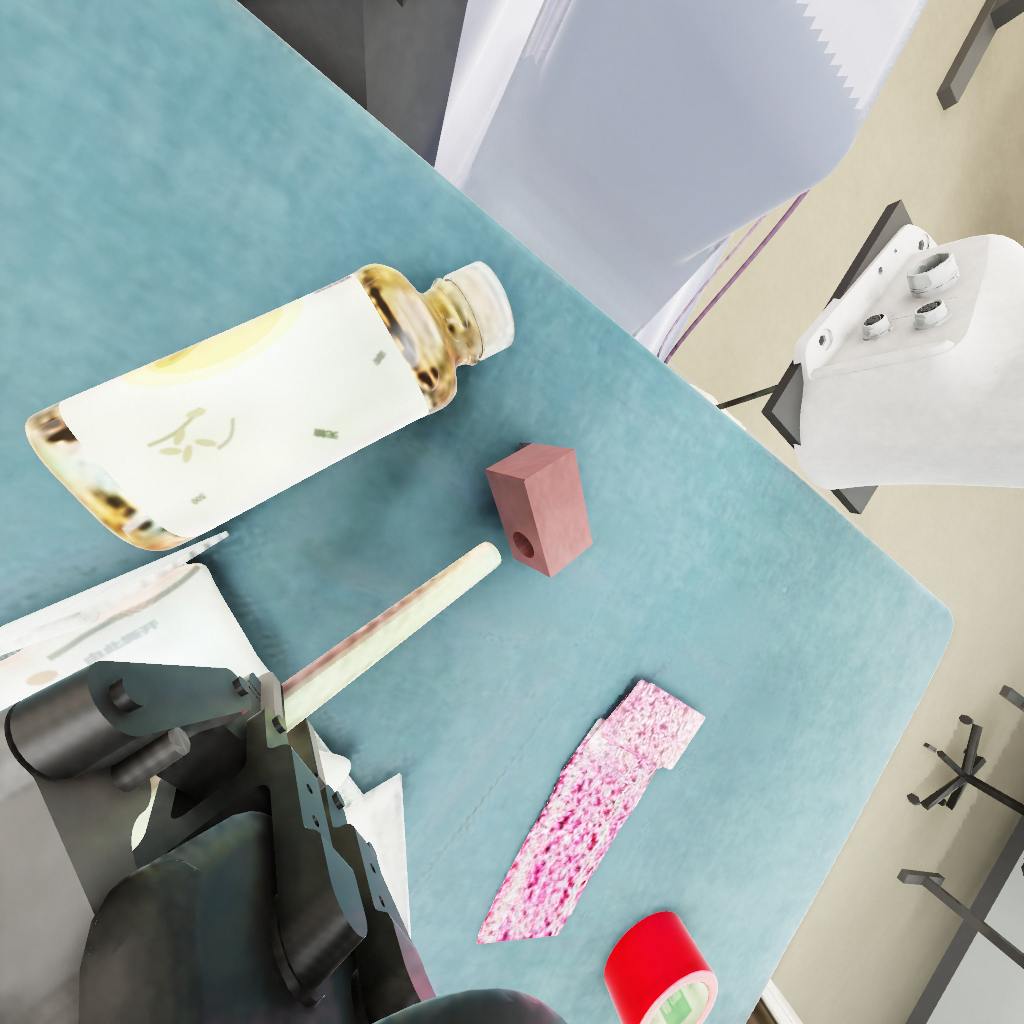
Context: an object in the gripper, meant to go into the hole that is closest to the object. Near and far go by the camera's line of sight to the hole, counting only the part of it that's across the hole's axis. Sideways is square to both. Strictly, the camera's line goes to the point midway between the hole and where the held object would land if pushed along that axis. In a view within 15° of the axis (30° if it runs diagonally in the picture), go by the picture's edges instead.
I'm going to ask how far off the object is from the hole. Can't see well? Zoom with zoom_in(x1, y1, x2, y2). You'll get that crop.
zoom_in(410, 480, 590, 660)
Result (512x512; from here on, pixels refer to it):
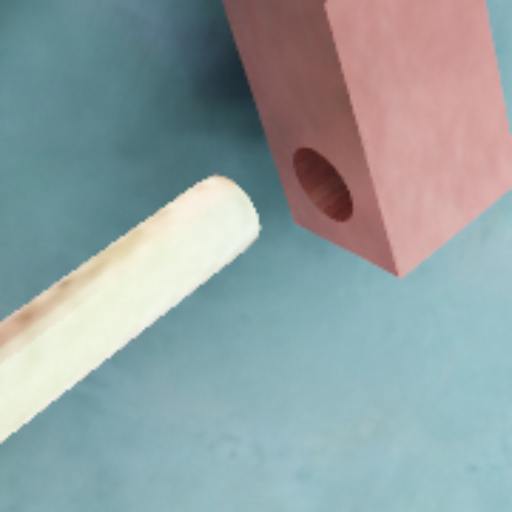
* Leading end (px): (236, 204)
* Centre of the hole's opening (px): (322, 184)
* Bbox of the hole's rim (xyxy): [292, 147, 353, 221]
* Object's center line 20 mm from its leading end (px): (158, 263)
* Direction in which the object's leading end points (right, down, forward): [0.68, -0.47, 0.56]
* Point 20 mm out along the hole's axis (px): (246, 239)
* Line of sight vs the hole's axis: 64 degrees
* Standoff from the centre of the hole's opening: 17.4 mm
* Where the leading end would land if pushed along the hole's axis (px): (303, 158)
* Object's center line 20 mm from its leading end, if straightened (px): (153, 263)
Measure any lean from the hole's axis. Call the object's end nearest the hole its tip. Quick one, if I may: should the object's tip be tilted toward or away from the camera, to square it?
Toward
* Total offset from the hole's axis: 6.5 mm
